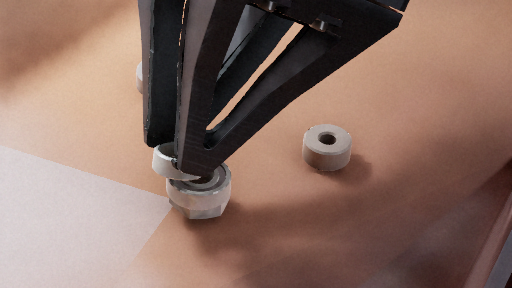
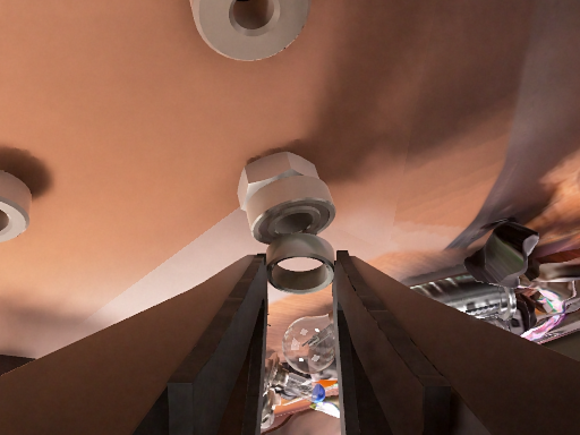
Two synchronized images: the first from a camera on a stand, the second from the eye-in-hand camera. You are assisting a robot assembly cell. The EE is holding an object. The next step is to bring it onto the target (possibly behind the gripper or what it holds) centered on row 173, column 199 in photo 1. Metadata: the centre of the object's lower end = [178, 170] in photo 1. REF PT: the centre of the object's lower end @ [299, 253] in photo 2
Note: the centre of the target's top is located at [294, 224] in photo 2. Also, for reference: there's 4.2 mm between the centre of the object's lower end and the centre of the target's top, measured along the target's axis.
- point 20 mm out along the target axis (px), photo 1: [201, 126]
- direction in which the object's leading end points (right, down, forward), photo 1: [-0.14, 0.93, 0.35]
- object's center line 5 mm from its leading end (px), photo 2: [300, 269]
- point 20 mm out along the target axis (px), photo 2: [315, 301]
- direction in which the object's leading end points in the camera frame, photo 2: [0.00, -0.73, 0.68]
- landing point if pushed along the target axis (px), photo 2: [296, 239]
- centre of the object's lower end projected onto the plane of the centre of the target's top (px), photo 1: [178, 180]
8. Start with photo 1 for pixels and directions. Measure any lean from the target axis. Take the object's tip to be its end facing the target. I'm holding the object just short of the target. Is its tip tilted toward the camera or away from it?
Toward the camera.
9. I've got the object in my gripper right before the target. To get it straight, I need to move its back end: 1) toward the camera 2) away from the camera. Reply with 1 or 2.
1
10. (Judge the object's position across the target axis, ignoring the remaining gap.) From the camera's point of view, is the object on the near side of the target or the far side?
The near side.
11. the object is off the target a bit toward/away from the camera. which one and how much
toward, 4.2 mm
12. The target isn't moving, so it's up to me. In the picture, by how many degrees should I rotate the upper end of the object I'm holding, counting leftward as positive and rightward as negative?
5°
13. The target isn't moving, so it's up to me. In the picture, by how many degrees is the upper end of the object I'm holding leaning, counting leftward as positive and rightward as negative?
-5°
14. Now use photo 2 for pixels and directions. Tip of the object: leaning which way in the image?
Right
